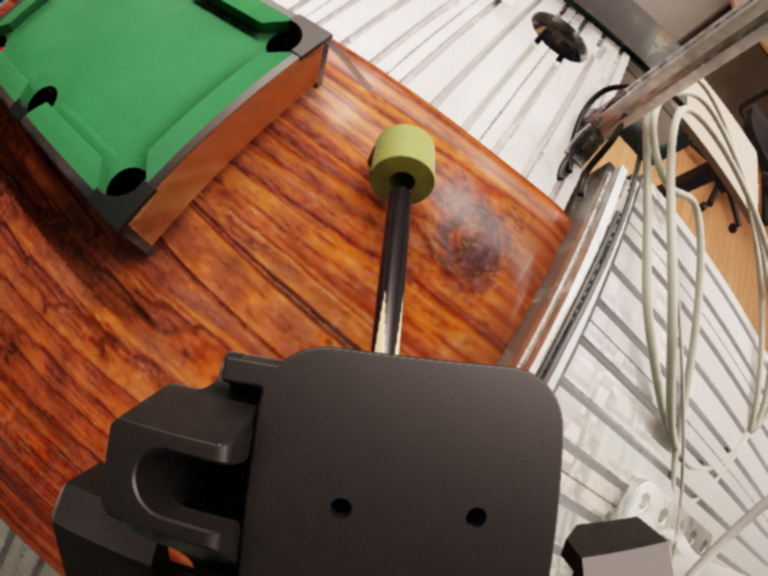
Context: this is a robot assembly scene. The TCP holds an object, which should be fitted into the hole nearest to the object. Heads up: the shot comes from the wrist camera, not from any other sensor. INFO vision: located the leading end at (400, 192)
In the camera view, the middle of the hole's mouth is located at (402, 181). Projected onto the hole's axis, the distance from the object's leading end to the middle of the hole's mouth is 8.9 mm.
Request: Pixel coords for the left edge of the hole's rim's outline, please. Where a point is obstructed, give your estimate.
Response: (389, 180)

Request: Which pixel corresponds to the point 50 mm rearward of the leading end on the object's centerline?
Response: (395, 241)

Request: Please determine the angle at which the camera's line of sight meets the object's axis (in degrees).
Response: 41°

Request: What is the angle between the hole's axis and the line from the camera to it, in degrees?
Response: 40°

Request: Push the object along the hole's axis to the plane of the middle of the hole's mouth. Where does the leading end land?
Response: (400, 184)

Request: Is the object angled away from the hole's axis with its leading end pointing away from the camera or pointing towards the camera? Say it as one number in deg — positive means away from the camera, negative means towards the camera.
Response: 1

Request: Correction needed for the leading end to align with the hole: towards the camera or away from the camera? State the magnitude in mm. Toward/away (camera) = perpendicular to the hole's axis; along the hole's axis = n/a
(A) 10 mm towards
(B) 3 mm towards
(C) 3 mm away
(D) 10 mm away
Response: B

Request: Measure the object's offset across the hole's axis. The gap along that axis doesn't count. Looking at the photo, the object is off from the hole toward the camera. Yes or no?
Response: No

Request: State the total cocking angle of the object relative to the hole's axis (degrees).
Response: 1°
